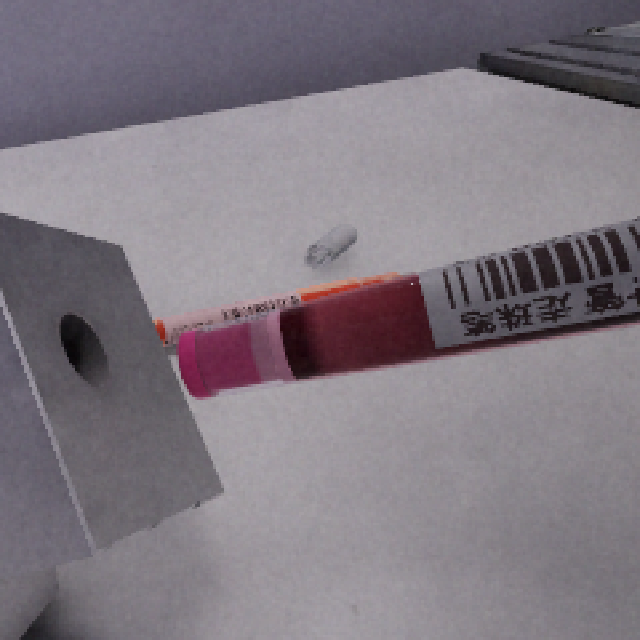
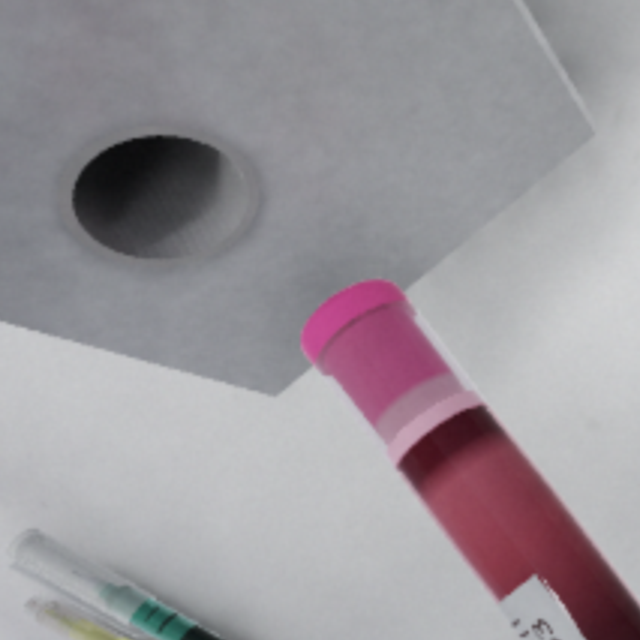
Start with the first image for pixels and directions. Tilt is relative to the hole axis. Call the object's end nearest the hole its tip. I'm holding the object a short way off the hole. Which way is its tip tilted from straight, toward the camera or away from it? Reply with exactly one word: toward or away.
toward
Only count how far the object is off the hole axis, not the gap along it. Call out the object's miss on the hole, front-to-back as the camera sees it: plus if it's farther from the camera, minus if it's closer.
+3.6 mm
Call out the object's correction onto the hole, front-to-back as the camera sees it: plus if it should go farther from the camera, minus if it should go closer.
-3.6 mm
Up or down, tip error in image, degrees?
Up 12°
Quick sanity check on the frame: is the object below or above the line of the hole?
Below
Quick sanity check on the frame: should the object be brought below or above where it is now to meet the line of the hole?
Above
